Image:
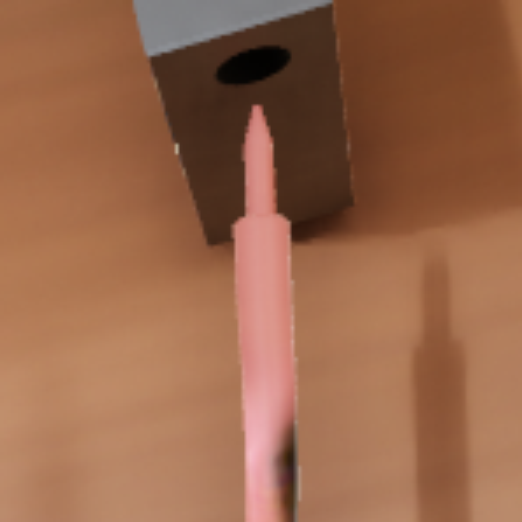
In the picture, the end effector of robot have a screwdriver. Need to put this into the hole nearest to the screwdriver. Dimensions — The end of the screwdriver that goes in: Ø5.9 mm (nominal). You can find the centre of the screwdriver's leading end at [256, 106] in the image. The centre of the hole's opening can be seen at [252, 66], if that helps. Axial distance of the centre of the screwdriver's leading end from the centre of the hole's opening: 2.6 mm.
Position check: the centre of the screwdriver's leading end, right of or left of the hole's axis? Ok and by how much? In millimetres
0.6 mm left
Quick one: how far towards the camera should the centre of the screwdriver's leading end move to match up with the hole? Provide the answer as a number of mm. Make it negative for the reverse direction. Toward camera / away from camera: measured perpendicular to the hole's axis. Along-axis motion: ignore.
3.5
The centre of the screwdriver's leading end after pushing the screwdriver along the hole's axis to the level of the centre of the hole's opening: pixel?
[250, 81]
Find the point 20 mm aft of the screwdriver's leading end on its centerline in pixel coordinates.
[268, 302]
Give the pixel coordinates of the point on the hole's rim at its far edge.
[256, 82]
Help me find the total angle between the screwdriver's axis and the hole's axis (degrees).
10
